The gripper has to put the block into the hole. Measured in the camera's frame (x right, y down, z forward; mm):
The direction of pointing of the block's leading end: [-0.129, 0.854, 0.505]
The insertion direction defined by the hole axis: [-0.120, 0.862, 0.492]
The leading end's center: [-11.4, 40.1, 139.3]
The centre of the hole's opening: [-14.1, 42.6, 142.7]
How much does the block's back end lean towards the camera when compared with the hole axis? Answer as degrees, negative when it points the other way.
1
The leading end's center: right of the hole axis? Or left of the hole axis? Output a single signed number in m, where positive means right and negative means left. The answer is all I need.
0.0022
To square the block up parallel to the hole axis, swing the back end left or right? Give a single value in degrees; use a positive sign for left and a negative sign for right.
1
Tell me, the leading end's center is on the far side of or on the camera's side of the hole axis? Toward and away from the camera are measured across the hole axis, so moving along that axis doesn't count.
Camera's side
